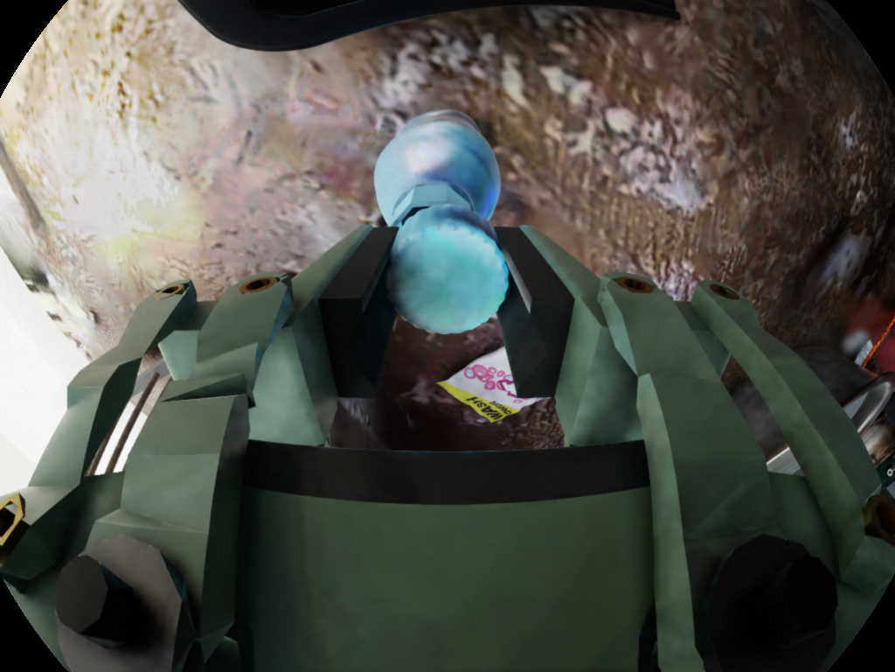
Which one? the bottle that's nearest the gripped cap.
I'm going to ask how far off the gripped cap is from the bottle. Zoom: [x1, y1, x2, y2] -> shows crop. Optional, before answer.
[360, 120, 580, 340]
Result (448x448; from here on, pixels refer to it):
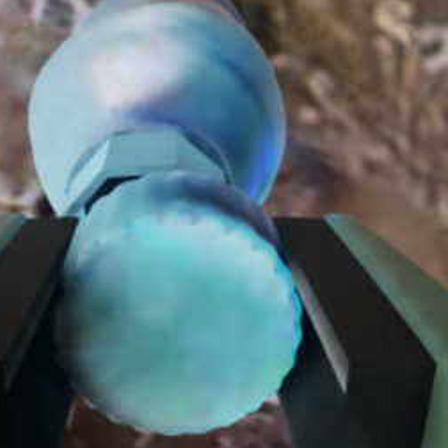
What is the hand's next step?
Tilt the gripped cap's back end 5 degrees further from the camera, pivoting on its leading end. Move the gripped cap 4.4 mm to the left and 2.9 mm nearer to the camera. Then slide it straight on.
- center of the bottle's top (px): (146, 244)
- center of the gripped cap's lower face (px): (176, 274)
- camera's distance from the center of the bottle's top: 10.5 cm
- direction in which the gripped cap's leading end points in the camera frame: [0.00, -0.59, 0.81]
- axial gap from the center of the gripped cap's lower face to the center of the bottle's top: 3.5 mm
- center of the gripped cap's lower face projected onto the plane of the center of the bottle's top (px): (176, 263)
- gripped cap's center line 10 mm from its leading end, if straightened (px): (176, 309)
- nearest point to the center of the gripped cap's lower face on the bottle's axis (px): (146, 255)
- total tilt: 5 degrees
